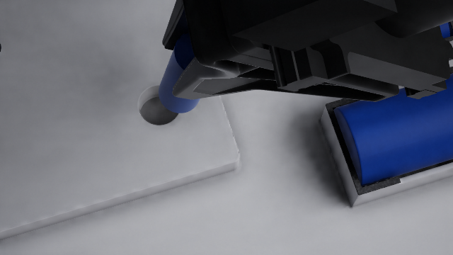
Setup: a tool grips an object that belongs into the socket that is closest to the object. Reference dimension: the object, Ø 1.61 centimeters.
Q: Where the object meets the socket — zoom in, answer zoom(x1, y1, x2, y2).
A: zoom(110, 50, 250, 190)
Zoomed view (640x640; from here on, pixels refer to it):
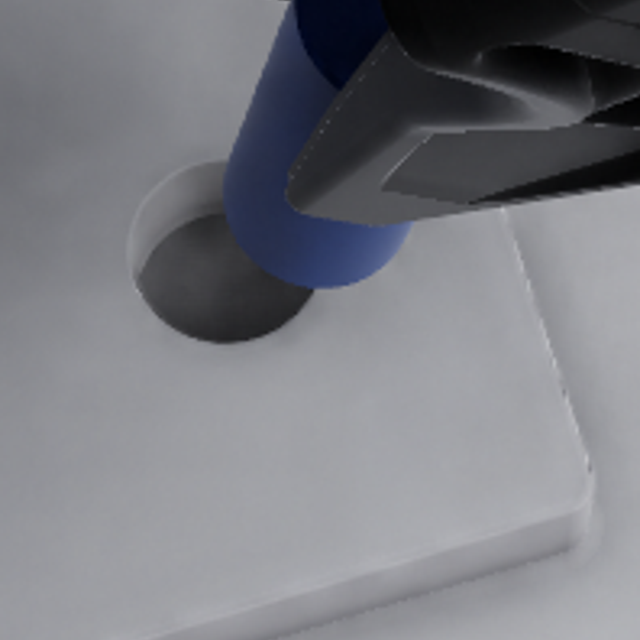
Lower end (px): (318, 196)
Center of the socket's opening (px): (226, 250)
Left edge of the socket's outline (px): (129, 253)
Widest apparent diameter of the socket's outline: 192 px
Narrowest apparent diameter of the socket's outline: 181 px
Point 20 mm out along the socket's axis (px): (221, 171)
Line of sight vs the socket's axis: 19.4°
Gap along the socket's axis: 24.6 mm
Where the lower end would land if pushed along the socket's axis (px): (318, 292)
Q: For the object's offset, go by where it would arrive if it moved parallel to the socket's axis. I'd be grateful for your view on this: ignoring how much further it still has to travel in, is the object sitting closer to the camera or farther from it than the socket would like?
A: closer
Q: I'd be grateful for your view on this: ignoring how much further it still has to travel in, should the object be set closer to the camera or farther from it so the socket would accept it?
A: farther
